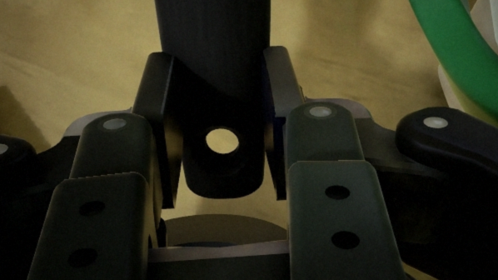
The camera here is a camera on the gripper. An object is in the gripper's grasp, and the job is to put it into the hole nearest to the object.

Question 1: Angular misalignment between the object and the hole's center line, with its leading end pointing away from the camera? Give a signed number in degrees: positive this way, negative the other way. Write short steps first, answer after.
Leading end at (225, 190)
30 mm back along its center line: (218, 85)
If it were straight, that would be at (219, 82)
The difference has a component of 2.3 px nearer to the camera
At about 0.81 px/mm, that's 2.3 / 0.81 = 2.8 mm
Its tail end leans asin(2.8 / 30) = 5° that way, so its leading end points further from the camera
Final answer: +5

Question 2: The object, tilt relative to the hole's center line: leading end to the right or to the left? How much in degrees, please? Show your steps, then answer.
Leading end at (225, 190)
30 mm back along its center line: (218, 85)
If it were straight, that would be at (219, 82)
The difference has a component of 1.1 px to the left
At about 3.95 px/mm, that's 1.1 / 3.95 = 0.3 mm
Its tail end leans asin(0.3 / 30) = 1° that way, so its leading end points to the right
Final answer: 1 degree right
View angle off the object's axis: 62 degrees
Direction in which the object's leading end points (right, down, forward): [0.03, 0.93, 0.38]
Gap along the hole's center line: 20.6 mm
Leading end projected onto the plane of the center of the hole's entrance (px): (229, 258)
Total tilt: 5 degrees
